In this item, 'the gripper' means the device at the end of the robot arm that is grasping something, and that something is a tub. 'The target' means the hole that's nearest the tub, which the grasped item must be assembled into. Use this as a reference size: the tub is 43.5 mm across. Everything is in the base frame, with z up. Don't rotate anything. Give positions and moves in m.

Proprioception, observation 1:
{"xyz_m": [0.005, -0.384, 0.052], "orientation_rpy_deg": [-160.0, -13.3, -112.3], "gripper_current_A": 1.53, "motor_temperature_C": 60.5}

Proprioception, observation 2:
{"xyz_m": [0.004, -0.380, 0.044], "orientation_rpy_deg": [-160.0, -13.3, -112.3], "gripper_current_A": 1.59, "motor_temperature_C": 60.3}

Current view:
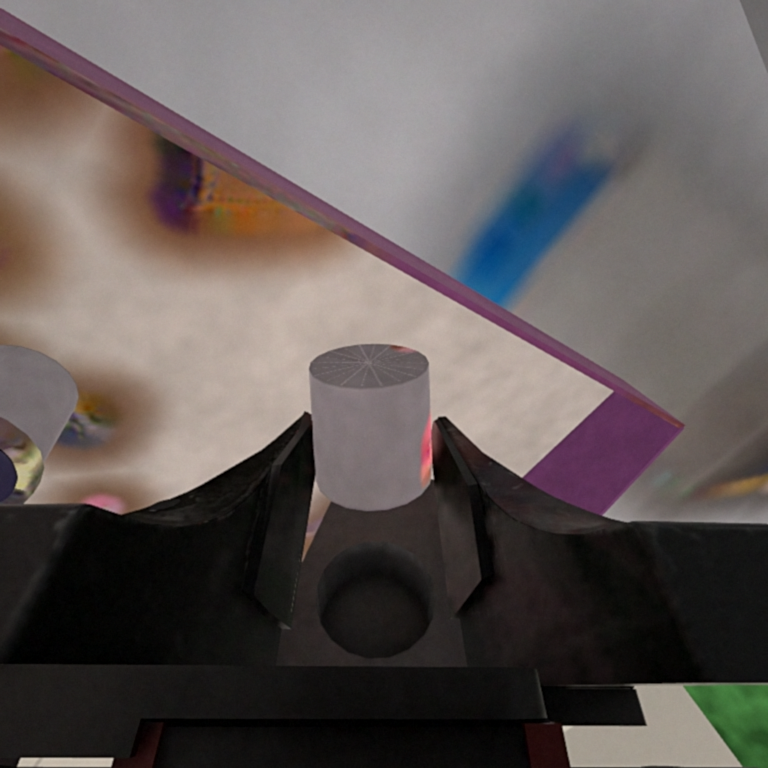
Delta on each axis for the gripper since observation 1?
[-0.001, 0.004, -0.008]
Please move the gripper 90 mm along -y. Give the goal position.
[0.004, -0.470, 0.044]
